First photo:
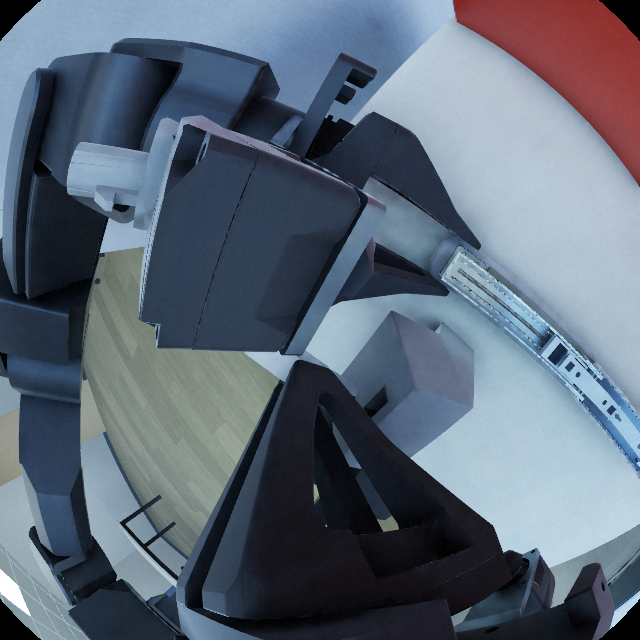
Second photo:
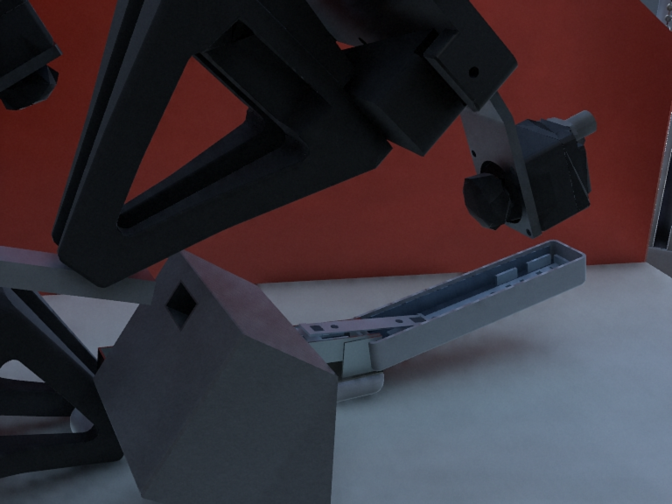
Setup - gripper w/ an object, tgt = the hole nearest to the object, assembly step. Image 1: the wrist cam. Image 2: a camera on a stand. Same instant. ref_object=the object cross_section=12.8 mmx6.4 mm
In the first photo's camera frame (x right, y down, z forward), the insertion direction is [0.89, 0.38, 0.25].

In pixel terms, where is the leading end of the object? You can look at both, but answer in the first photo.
(346, 402)
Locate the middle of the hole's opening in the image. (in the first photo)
(375, 404)
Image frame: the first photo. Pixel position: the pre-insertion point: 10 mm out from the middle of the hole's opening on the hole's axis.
(353, 397)
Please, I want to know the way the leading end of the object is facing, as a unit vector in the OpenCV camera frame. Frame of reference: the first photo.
[0.81, 0.58, 0.02]
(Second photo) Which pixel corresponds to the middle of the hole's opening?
(180, 304)
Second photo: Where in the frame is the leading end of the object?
(148, 285)
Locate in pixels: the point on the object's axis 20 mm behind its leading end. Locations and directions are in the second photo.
(70, 275)
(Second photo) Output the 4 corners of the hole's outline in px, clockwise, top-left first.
(180, 281), (196, 303), (180, 328), (165, 305)
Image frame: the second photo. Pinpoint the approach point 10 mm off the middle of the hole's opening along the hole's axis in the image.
(149, 290)
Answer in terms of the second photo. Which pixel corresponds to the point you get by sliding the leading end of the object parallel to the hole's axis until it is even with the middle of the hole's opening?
(186, 302)
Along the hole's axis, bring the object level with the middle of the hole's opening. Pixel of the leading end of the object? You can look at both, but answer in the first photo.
(373, 410)
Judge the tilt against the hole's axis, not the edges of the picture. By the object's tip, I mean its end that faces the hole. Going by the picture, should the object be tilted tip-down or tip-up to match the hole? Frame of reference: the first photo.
tip-up
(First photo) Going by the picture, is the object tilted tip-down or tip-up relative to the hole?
tip-down
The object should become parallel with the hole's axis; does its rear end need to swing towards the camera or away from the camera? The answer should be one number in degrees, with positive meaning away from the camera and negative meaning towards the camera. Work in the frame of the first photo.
-10.2
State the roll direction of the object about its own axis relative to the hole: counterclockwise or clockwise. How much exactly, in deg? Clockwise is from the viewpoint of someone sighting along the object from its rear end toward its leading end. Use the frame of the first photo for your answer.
4.3 degrees counterclockwise
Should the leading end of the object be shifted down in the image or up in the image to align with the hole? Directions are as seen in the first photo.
Up
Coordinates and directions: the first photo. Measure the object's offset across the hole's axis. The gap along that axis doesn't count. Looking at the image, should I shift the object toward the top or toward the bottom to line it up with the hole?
Shift it toward the top of the image.
